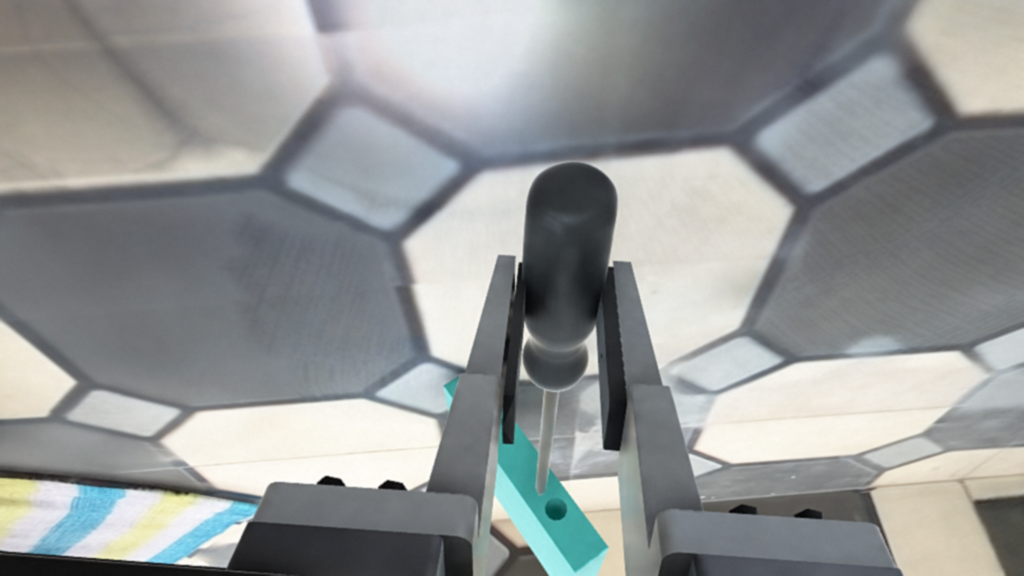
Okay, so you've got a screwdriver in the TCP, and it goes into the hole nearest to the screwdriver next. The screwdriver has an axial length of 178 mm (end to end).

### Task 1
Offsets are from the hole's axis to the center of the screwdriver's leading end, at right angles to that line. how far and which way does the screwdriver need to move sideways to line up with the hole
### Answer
7.0 mm right
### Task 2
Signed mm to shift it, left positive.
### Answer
-7.0 mm
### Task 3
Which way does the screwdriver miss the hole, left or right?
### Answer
left
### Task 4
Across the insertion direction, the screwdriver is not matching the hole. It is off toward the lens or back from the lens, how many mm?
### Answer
Back from the lens, 1.8 mm.
